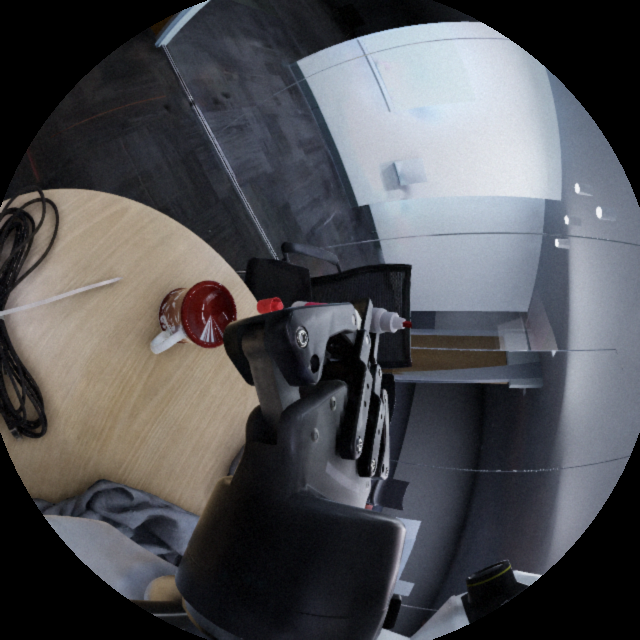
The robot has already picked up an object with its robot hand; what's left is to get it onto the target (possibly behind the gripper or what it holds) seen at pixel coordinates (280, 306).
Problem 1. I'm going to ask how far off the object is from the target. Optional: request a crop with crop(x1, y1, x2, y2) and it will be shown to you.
crop(240, 250, 340, 350)
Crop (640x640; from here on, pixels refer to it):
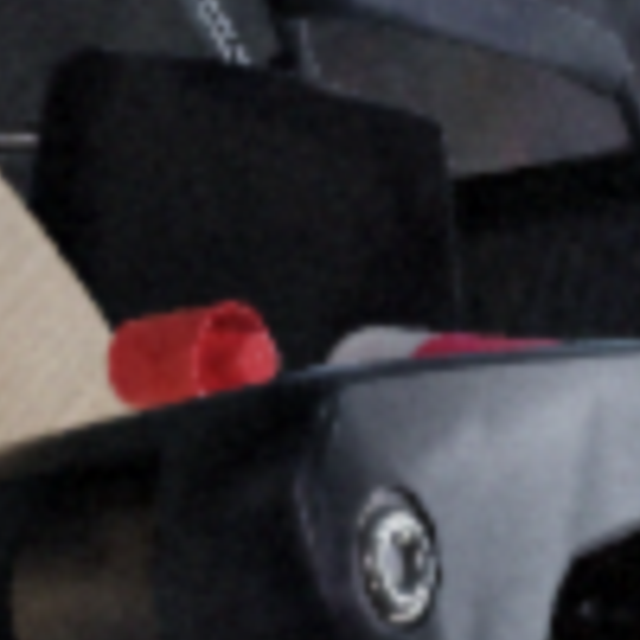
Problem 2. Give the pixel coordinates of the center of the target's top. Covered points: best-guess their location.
[260, 360]
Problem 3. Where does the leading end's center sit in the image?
[368, 390]
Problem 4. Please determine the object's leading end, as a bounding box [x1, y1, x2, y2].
[317, 328, 416, 453]
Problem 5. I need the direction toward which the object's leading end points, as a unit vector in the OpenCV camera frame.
[-0.68, -0.10, 0.72]
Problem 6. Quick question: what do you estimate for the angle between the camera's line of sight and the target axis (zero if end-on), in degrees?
49°
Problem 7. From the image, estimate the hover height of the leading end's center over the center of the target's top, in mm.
25.5 mm
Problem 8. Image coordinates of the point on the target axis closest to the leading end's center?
[391, 354]
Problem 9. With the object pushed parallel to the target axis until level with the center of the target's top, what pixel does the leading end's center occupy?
[236, 395]
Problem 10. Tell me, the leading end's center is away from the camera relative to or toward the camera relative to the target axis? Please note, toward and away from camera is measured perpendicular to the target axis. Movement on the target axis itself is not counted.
toward
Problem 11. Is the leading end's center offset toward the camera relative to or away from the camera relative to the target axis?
toward
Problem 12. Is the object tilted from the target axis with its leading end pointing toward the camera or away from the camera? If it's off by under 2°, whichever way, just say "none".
away
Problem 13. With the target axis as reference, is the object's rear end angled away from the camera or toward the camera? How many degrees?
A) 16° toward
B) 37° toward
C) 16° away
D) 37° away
A
